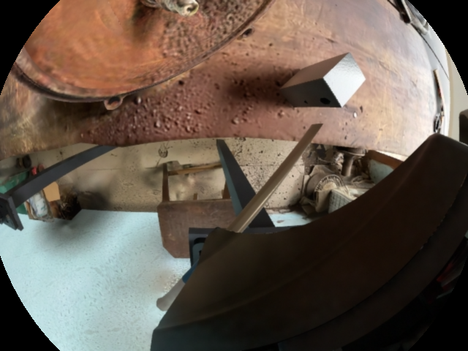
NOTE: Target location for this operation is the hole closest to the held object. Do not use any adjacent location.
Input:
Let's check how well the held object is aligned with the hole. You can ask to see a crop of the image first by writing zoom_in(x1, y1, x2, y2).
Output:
zoom_in(290, 90, 390, 190)
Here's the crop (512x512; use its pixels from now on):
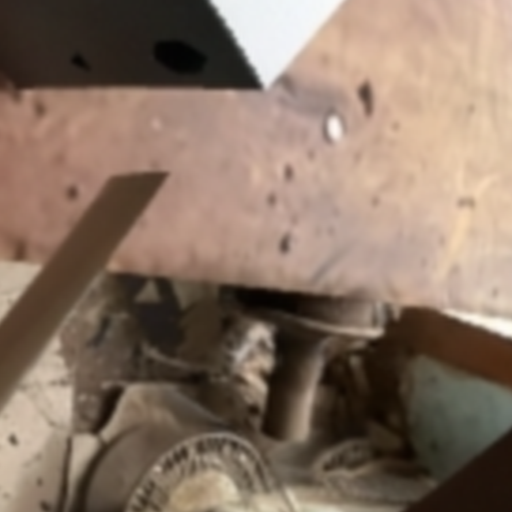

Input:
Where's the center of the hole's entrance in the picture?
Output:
(178, 57)

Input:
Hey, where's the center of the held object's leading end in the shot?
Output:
(139, 174)

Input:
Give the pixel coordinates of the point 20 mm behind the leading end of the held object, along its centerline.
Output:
(71, 270)

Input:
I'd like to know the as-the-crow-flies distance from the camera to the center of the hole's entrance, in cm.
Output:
14.1 cm

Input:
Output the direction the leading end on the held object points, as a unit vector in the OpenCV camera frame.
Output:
[0.64, -0.77, 0.06]

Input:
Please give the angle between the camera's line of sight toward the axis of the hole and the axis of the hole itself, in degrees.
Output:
59.3

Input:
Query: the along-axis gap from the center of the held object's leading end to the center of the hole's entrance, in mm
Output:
18

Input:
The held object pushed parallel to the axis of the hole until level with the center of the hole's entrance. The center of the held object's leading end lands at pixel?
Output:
(210, 97)

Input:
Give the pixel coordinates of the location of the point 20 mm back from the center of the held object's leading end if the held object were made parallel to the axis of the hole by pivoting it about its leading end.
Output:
(52, 265)

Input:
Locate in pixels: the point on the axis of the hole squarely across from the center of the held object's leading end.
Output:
(105, 133)

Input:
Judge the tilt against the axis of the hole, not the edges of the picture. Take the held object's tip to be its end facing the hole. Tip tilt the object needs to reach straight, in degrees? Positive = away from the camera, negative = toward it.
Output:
-11.2°

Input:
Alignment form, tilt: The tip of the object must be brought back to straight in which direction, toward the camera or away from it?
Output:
The tip must be brought back 11.2° toward the camera.

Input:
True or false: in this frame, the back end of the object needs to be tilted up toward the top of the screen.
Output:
True

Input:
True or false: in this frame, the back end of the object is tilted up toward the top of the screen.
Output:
False
